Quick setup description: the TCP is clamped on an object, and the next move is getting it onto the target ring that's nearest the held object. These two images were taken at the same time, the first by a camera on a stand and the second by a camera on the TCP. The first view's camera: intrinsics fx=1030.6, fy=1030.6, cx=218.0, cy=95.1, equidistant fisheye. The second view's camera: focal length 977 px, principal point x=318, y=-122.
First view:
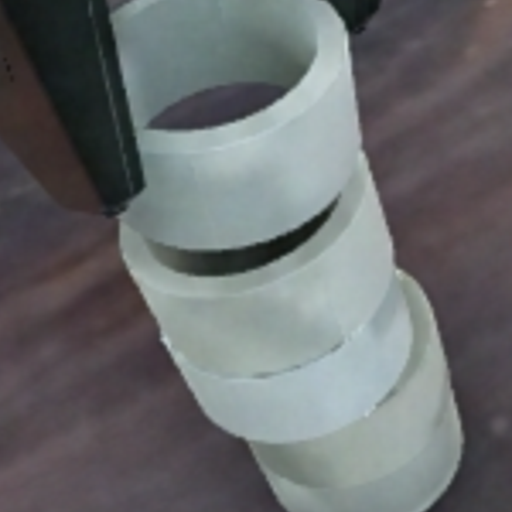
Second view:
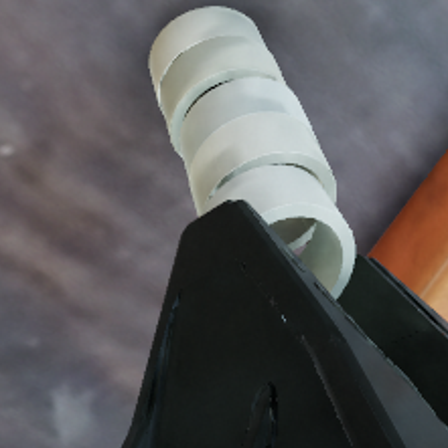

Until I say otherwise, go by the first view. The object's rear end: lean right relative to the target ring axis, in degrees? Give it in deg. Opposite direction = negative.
6.2

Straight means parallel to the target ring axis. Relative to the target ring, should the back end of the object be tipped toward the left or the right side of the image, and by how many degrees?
Toward the left side, 6.2 degrees

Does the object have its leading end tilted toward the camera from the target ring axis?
No

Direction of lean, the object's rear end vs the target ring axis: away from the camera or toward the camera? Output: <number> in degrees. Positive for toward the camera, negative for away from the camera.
7.0

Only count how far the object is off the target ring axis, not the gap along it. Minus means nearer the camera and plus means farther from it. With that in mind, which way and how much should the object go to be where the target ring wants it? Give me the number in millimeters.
-2.1 mm

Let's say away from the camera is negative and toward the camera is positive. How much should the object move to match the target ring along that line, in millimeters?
+2.1 mm
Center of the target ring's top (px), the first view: x=239, y=197
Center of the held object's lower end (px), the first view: x=229, y=152
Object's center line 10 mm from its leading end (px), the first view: x=205, y=55
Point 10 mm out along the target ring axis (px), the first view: x=199, y=100
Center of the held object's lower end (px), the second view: x=262, y=227
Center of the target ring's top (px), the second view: x=270, y=208
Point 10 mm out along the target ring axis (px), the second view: x=289, y=258
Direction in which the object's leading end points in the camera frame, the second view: [-0.36, -0.27, 0.89]
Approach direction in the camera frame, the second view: [-0.30, -0.41, 0.86]
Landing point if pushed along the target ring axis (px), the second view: x=257, y=213
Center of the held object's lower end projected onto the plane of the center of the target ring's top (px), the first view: x=241, y=179

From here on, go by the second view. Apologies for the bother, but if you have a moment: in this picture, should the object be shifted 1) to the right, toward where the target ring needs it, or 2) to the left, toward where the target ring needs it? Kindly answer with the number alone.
1

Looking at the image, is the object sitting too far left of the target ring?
Yes
